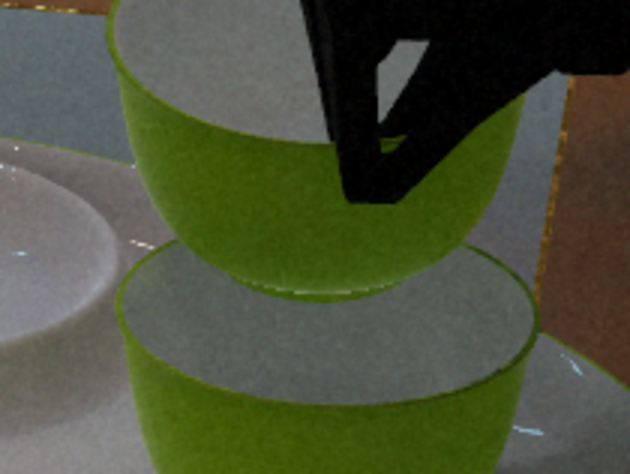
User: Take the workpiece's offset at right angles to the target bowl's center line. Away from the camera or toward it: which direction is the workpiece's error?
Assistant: Away from the camera.
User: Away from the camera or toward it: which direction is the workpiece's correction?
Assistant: Toward the camera.
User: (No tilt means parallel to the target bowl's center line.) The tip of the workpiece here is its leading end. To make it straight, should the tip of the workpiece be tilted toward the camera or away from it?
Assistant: The tip should be tilted 8.3° toward the camera.
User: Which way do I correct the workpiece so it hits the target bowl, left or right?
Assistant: right
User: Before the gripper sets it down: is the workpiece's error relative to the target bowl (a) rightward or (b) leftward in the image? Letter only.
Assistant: b
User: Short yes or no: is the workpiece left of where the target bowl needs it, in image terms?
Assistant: Yes
